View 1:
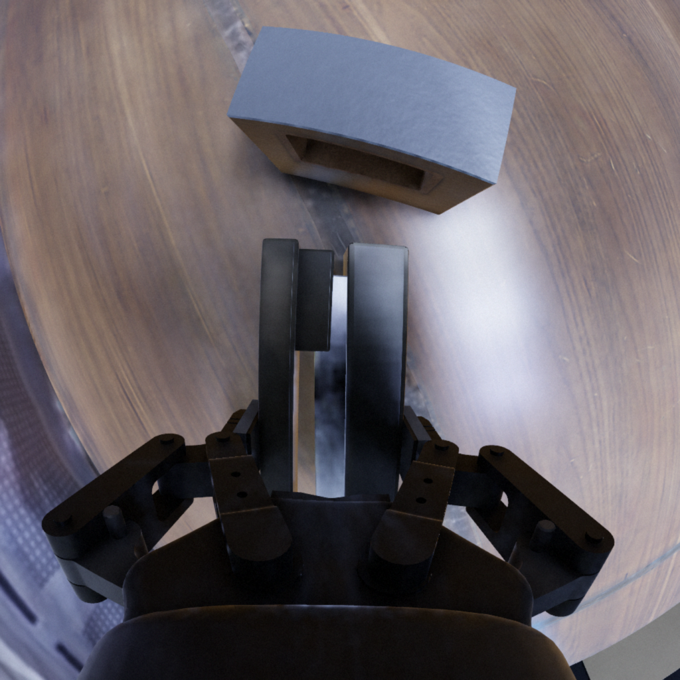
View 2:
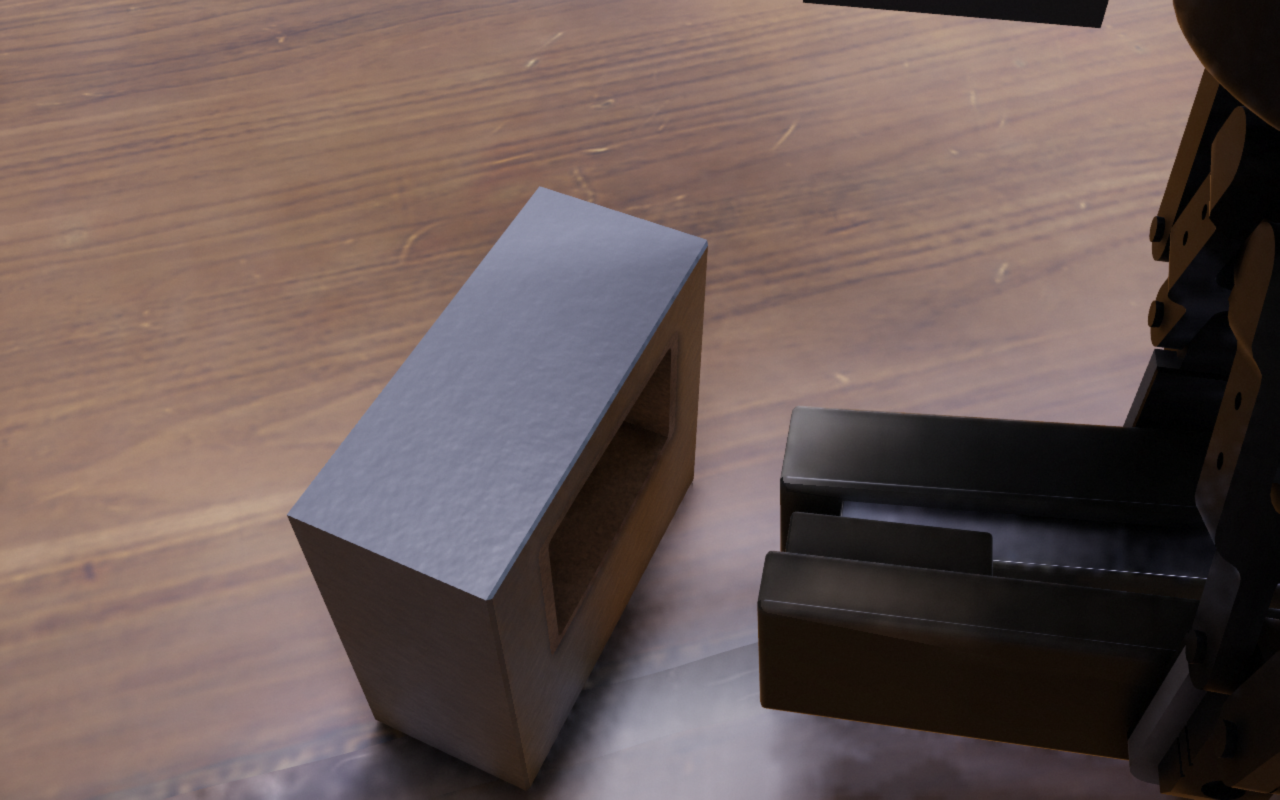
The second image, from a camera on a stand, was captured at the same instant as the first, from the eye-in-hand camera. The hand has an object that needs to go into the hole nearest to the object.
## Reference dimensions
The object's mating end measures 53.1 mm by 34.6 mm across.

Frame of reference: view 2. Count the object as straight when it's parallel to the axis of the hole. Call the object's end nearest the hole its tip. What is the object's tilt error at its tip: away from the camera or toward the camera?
The tip is off by 2° toward the camera.
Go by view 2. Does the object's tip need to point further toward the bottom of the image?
No
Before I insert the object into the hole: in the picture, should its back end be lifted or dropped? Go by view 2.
Dropped
